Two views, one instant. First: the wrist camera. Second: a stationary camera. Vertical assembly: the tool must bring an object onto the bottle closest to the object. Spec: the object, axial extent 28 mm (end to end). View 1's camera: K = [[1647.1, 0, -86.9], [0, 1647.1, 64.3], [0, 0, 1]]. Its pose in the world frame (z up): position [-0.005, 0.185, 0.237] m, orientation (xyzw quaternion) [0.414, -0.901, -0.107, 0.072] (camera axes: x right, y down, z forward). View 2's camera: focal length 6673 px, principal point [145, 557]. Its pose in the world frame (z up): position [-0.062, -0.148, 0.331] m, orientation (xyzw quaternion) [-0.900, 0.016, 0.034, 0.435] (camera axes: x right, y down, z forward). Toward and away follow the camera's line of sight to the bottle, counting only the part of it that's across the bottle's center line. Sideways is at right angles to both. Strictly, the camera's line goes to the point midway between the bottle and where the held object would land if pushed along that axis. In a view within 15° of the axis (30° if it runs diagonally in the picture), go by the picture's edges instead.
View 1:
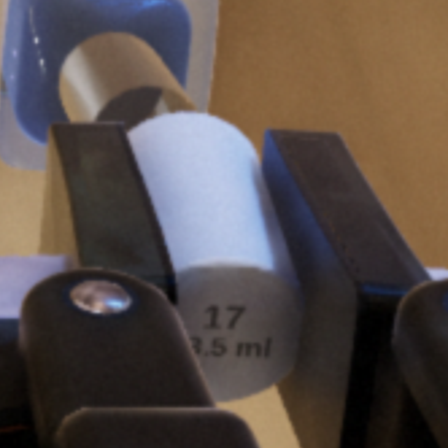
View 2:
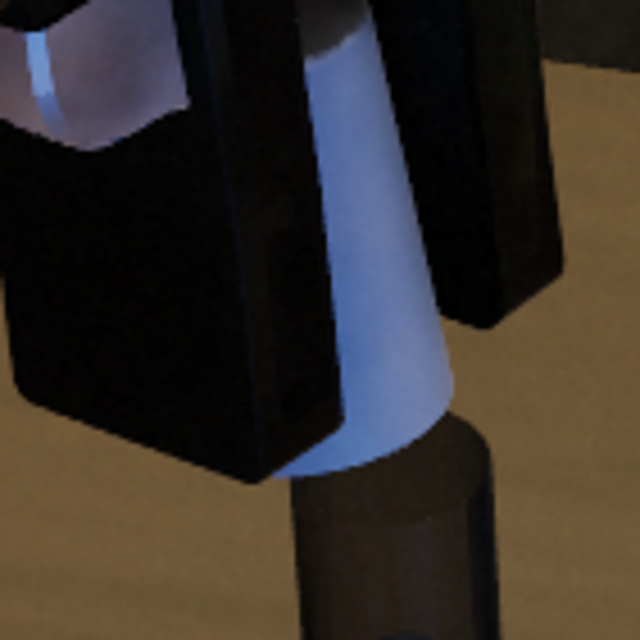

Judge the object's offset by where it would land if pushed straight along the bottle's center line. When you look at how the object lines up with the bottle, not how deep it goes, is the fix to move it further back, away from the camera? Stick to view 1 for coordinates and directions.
No
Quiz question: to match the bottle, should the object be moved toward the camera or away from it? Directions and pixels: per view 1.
Toward it
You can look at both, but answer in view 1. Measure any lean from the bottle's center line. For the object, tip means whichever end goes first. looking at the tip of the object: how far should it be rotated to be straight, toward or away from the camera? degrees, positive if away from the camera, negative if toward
+9°
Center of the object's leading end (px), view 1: [180, 181]
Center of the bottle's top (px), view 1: [147, 143]
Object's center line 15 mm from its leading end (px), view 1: [201, 259]
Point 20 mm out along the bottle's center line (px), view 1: [184, 204]
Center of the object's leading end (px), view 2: [323, 412]
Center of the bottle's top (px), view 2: [389, 462]
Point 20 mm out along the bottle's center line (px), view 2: [373, 210]
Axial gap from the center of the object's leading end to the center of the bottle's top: 5 mm
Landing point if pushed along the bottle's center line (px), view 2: [327, 468]
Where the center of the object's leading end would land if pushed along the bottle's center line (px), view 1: [171, 168]
